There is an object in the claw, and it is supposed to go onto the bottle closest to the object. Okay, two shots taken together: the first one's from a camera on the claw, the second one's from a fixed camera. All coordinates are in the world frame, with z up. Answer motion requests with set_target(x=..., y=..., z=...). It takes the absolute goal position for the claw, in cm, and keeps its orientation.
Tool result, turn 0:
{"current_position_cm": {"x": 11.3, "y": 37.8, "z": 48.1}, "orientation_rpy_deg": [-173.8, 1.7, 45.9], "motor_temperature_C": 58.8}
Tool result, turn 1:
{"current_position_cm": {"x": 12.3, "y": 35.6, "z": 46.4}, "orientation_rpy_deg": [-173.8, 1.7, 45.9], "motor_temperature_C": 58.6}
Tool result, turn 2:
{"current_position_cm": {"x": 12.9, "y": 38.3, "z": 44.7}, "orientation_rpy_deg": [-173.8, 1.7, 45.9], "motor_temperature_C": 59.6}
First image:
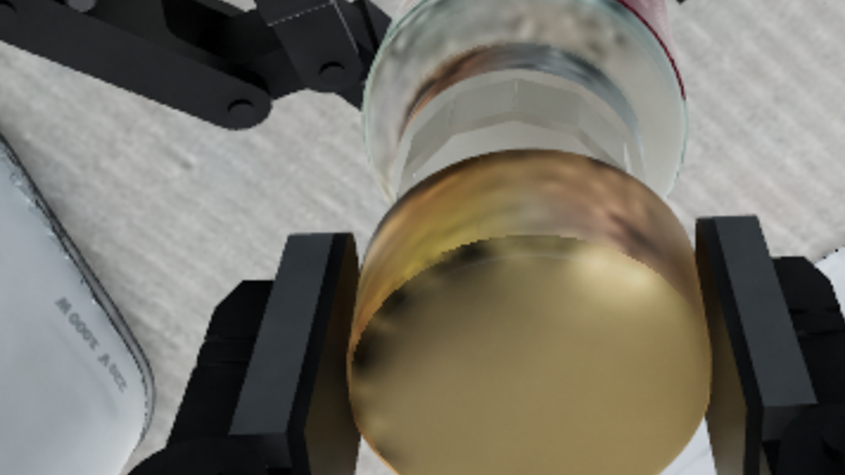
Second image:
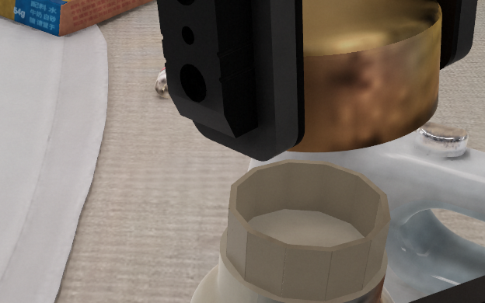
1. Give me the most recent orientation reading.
[-173.8, 1.7, 45.9]

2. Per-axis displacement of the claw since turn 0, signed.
{"x": 1.6, "y": 0.5, "z": -3.4}

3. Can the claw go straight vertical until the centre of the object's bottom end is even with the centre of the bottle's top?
set_target(x=12.9, y=38.3, z=42.1)
